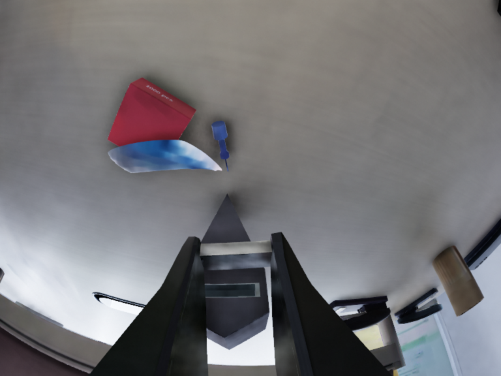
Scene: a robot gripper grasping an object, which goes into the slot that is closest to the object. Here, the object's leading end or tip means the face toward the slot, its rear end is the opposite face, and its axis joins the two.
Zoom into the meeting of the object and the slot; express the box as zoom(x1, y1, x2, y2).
zoom(160, 170, 340, 350)
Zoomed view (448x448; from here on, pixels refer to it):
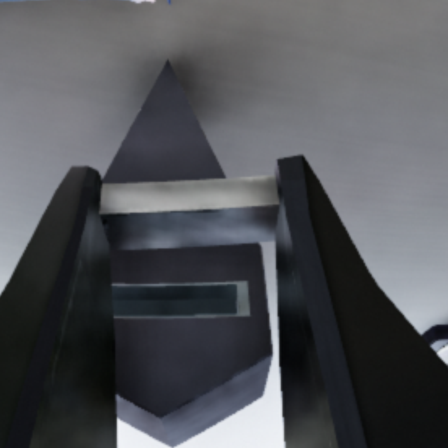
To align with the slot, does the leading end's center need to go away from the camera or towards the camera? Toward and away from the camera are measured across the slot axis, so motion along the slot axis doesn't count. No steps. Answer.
towards
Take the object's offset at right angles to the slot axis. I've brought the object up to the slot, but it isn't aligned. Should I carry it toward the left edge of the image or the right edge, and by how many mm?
The left edge, 8 mm
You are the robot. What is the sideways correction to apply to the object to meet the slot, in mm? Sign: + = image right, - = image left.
-8 mm
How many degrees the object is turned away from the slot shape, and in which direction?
1.9° counterclockwise
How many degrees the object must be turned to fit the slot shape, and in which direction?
1.9° clockwise
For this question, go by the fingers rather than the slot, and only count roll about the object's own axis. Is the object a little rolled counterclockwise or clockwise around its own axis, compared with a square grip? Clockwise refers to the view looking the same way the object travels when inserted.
counterclockwise
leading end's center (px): (196, 232)
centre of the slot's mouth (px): (160, 300)
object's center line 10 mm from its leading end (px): (193, 199)
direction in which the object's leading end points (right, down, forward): [-0.01, 0.79, 0.62]
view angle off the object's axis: 32.7 degrees
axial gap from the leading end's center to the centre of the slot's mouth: 21 mm
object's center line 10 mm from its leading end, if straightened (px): (194, 198)
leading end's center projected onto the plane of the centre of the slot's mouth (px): (199, 287)
